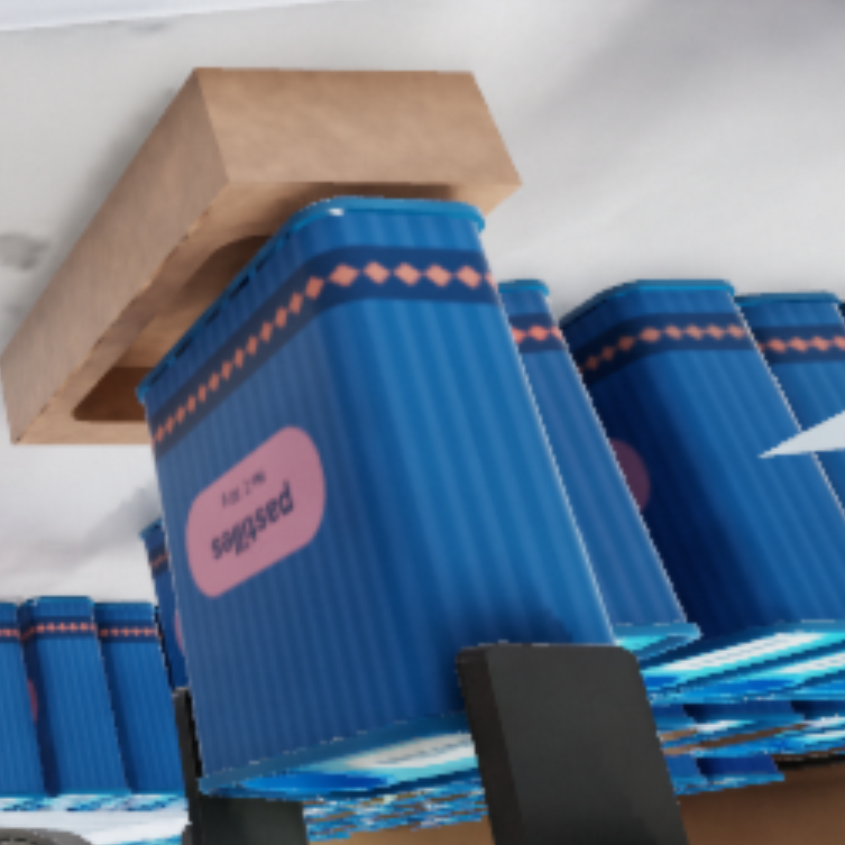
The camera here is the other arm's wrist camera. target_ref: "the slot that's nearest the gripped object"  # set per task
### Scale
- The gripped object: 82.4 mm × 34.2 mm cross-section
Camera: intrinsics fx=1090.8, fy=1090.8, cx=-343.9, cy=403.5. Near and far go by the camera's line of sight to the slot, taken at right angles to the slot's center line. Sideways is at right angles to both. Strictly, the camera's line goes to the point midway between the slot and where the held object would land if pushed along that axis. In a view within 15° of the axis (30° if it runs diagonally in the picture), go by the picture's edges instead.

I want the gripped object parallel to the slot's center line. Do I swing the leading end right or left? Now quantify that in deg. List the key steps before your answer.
Leading end at (283, 314)
50 mm back along its center line: (335, 539)
If it were straight, that would be at (353, 539)
The difference has a component of 17.3 px left
At about 6.03 px/mm, that's 17.3 / 6.03 = 2.9 mm
Its tail end leans asin(2.9 / 50) = 3° that way, so its leading end points right
=> left, 3°
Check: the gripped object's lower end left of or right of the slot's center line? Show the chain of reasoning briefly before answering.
Leading end at (283, 314), slot at (214, 343)
Gap along the axis ≈ 4.5 mm
Pushed straight in, it lands at (277, 296)
Its miss has a component of 73.7 px right
Scale that way ≈ 5.11 px/mm
Offset = 73.7 / 5.11 = 14.4 mm
=> right
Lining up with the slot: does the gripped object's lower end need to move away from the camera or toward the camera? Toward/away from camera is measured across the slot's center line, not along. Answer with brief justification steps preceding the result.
Leading end at (283, 314), slot at (214, 343)
Gap along the axis ≈ 4.5 mm
Pushed straight in, it lands at (277, 296)
Its miss has a component of 29.5 px toward the camera
Scale that way ≈ 1.97 px/mm
Offset = 29.5 / 1.97 = 15.0 mm
=> away
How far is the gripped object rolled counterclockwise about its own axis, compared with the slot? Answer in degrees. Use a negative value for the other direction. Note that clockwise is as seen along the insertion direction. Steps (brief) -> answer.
Across its leading end, its midline runs from (202, 310) to (364, 318)
Matched to the slot, that would run from (203, 309) to (362, 319)
So it's rolled about 2° counterclockwise
=> +2
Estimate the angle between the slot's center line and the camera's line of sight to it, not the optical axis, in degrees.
65°
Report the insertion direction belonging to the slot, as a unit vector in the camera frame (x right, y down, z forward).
[-0.02, -0.90, 0.44]
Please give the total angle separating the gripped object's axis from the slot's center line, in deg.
4°
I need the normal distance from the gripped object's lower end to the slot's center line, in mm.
20.8 mm
